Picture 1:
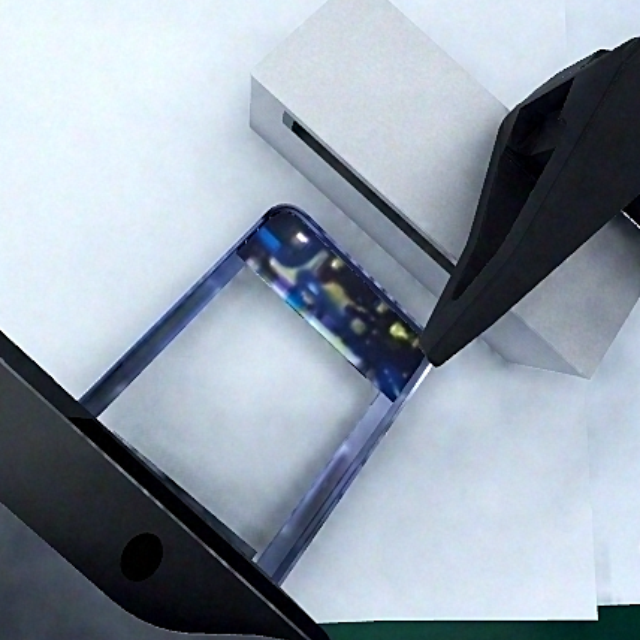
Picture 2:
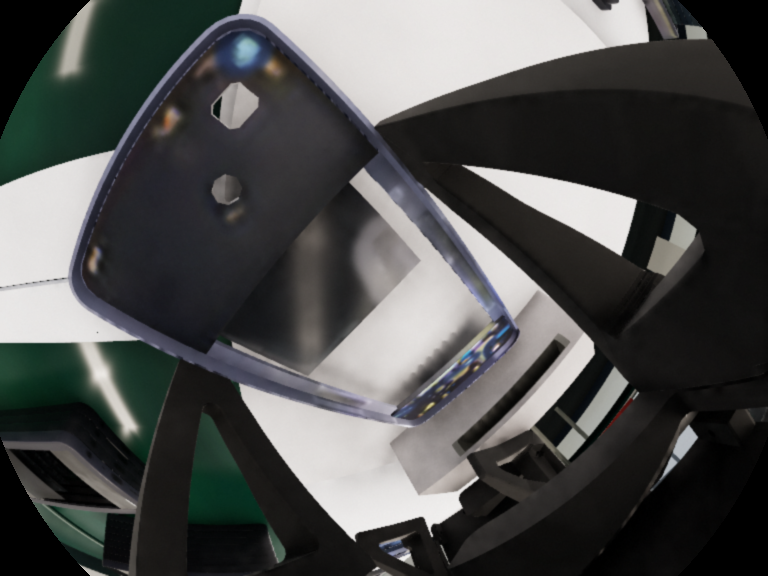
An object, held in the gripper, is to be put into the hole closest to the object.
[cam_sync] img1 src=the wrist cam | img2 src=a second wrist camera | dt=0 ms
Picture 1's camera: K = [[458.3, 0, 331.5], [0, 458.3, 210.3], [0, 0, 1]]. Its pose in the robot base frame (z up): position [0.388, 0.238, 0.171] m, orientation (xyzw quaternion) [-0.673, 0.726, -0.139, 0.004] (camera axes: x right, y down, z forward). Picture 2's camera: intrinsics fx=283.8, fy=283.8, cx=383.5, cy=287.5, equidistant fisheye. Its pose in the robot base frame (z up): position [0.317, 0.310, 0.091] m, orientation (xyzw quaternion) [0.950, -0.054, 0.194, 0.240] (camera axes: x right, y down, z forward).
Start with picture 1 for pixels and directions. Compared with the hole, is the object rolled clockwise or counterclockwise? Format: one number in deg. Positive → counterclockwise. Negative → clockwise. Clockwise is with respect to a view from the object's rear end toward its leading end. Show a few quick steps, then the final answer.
Across its leading end, its midline runs from (292, 203) to (432, 338)
Matched to the hole, that would run from (291, 205) to (436, 339)
So it's rolled about 5° clockwise
Final answer: -5

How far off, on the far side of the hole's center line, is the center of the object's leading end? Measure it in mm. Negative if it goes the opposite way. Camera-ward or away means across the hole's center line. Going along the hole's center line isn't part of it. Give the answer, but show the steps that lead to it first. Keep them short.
Picture 1: leading end at (363, 272), hole at (385, 209)
Picture 2: leading end at (466, 381), hole at (512, 397)
Let g be the gap along the axis, d the offset away from picture 1's camera, and s the offset to the right in picture 1
s ≈ 8.1 mm
In picture 1 it looks 21.5 mm out along the axis: 0.94 g + 0.35 d - 0.01 s = 21.5
In picture 2 it looks 25.6 mm out along the axis: 0.35 g + 0.94 d + 0.04 s = 25.6
Solving: g = 15.0 mm, d = 21.3 mm
Final answer: +21.3

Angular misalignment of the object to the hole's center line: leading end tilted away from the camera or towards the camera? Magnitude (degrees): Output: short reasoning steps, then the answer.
If it were straight, the object would be seen about 77° from end-on
It's seen about 72° from end-on
Its rear end leans 77 - 72 = 5° towards the camera, so its leading end points away from the camera
Final answer: Away, 5°

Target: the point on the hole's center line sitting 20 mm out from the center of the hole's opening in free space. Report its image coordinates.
(344, 255)

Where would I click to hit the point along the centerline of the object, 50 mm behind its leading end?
(264, 390)

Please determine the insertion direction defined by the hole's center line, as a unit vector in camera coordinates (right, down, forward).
[0.65, -0.71, 0.28]

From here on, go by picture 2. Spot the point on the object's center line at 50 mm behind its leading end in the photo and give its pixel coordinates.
(420, 355)

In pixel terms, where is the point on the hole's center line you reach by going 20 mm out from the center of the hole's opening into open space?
(500, 389)

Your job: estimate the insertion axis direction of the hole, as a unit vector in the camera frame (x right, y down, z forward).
[0.64, 0.50, 0.58]

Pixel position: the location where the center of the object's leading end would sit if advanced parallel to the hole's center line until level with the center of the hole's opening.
(477, 387)

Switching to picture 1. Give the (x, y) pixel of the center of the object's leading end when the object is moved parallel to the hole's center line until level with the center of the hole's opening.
(390, 240)
